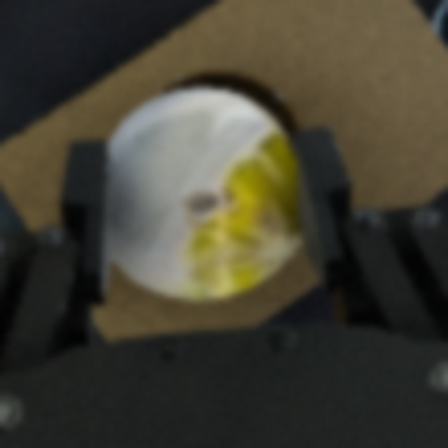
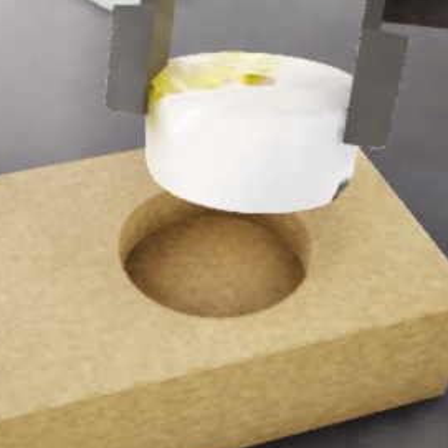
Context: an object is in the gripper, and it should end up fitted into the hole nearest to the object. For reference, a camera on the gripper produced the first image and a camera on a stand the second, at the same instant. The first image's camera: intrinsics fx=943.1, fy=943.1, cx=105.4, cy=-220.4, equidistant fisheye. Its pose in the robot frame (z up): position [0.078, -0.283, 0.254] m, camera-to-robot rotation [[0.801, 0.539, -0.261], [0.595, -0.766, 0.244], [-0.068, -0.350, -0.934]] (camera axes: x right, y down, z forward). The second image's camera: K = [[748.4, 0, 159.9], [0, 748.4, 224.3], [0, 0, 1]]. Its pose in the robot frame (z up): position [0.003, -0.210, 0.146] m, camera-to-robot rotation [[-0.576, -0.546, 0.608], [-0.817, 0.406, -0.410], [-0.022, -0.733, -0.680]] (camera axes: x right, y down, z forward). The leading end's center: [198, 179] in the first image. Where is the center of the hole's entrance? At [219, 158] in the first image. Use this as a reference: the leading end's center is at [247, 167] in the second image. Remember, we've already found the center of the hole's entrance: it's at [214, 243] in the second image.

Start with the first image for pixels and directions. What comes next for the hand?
Tilt the object's back end 15° up in the image, pivoting on its leading end. Shift the object 5.3 mm right and 3.5 mm up in the image. Then slide it straight in.
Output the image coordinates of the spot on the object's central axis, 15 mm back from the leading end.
[202, 204]
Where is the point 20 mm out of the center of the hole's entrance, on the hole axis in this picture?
[223, 162]
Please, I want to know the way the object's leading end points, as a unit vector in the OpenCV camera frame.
[0.04, 0.10, 0.99]
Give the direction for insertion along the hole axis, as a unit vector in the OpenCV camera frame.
[0.07, 0.35, 0.93]
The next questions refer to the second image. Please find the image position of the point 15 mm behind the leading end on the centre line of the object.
[253, 95]
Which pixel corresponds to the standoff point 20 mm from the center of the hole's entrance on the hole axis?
[216, 171]
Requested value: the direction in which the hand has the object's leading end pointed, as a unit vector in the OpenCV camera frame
[-0.03, 0.88, 0.47]
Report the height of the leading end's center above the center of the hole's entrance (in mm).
19.5 mm
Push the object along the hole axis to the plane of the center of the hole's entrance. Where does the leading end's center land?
[241, 237]
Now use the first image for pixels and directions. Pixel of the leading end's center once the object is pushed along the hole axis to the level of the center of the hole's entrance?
[196, 174]
